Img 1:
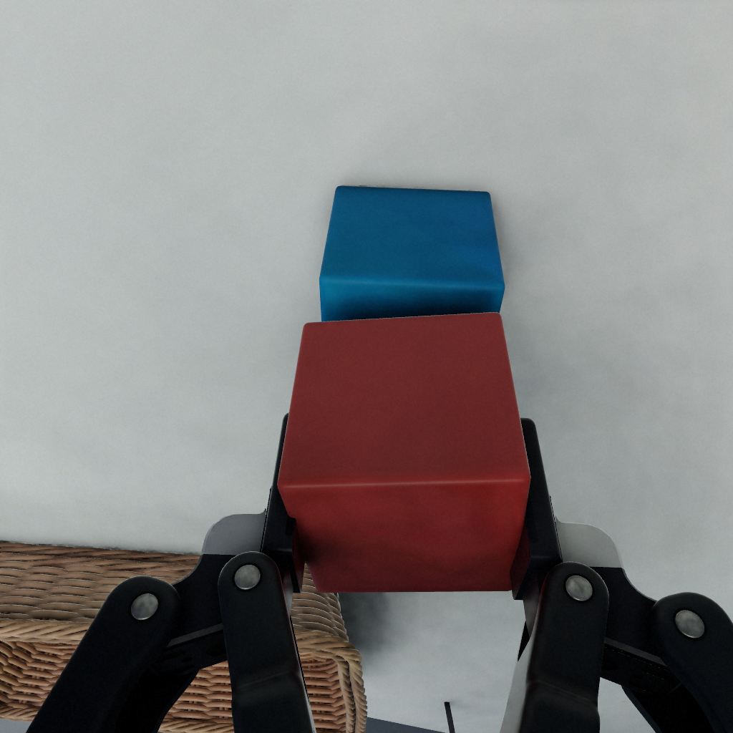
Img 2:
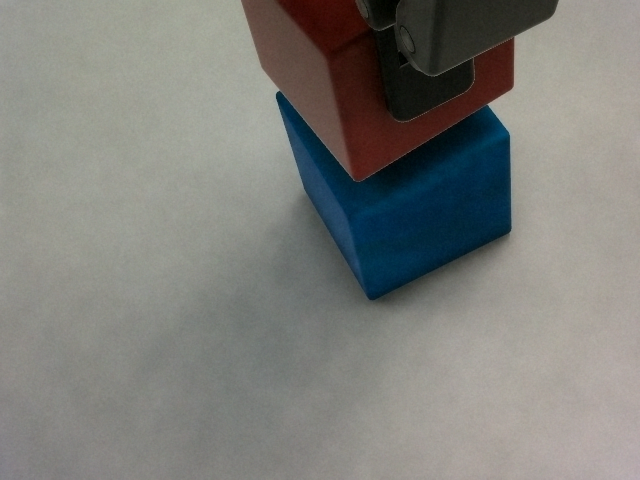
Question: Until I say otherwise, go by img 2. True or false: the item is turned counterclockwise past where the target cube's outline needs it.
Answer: True
